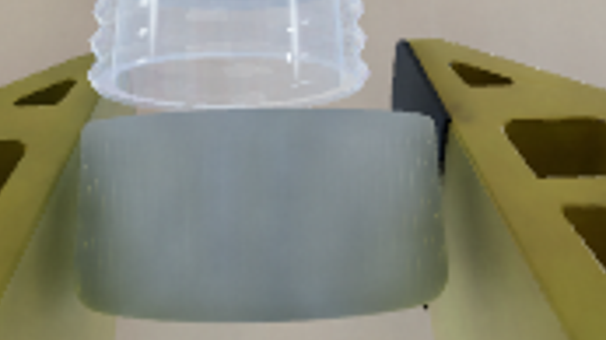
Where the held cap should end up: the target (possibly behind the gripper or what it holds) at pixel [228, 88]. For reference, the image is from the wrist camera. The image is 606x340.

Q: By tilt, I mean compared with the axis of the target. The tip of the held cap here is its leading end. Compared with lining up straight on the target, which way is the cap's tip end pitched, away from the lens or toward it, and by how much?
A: Toward the lens, 4°
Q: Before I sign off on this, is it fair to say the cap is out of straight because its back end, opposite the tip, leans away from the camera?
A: Yes
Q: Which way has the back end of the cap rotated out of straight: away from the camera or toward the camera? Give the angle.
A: Away from the camera, 4°
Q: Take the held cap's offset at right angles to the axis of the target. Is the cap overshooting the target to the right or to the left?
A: right
